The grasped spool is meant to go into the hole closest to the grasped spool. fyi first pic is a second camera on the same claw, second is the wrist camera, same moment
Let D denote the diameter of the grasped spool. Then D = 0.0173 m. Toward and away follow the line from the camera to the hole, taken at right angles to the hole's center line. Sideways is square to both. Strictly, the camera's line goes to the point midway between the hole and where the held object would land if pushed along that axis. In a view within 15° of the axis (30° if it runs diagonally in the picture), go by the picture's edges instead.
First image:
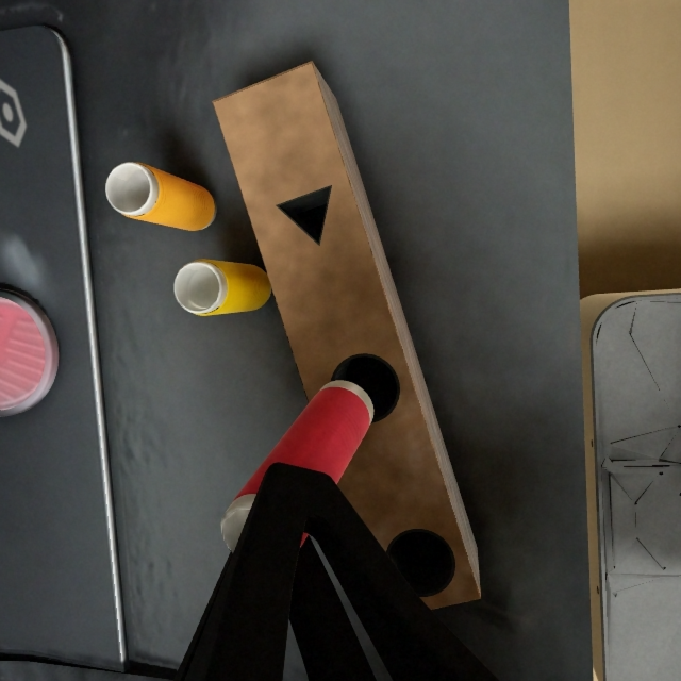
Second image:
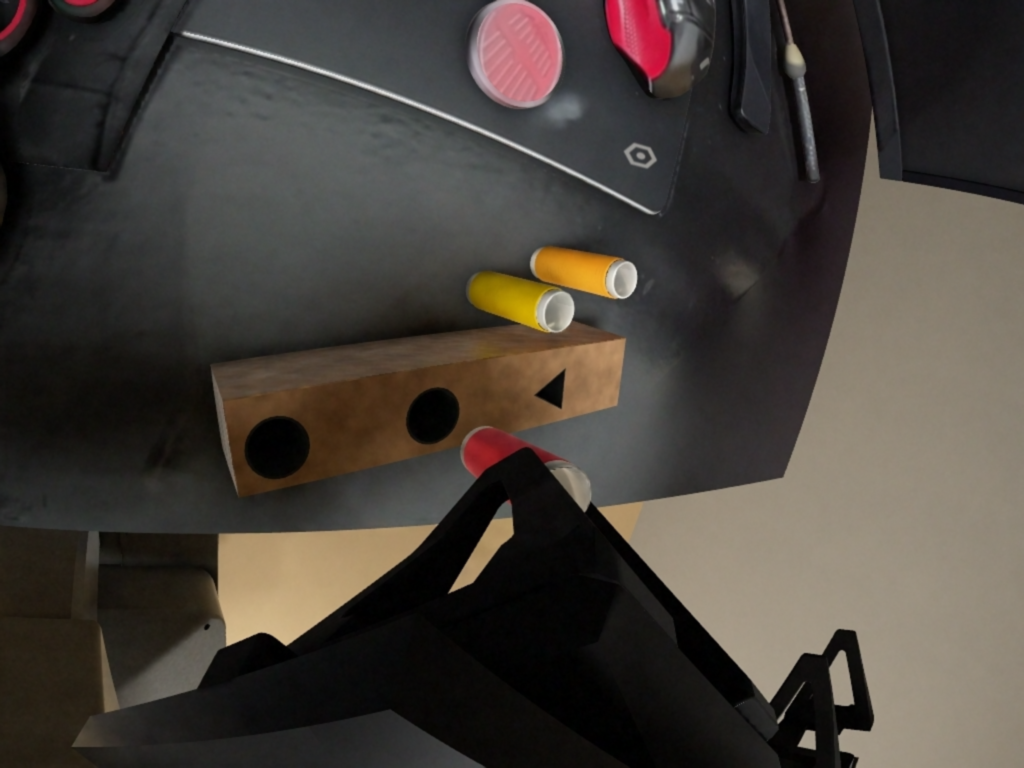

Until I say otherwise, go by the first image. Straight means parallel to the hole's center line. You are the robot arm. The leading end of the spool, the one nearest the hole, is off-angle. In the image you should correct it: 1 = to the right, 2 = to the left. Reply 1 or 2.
2

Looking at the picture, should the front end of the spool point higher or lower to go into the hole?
lower

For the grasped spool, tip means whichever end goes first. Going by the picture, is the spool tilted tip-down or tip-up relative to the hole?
tip-up
